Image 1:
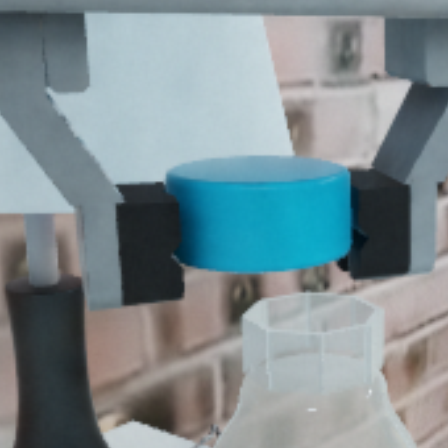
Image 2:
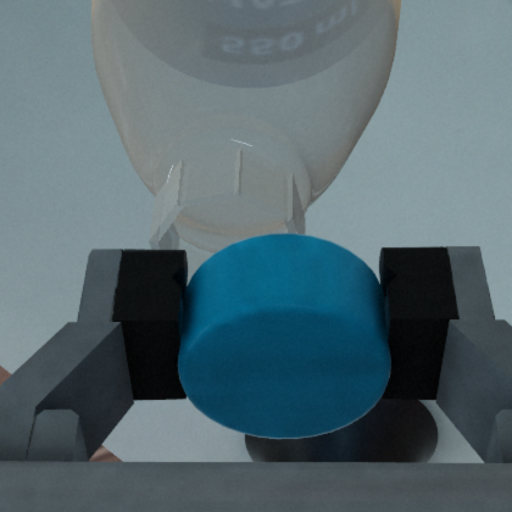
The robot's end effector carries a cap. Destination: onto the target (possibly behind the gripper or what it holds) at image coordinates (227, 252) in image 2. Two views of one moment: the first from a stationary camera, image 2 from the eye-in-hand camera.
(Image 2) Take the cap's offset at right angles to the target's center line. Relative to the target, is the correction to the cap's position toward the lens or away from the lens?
Away from the lens

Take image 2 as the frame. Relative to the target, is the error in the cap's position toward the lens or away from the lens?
Toward the lens

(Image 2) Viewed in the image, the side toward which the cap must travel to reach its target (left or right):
Left

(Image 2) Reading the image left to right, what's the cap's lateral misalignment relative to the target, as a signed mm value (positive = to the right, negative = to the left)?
+9.2 mm
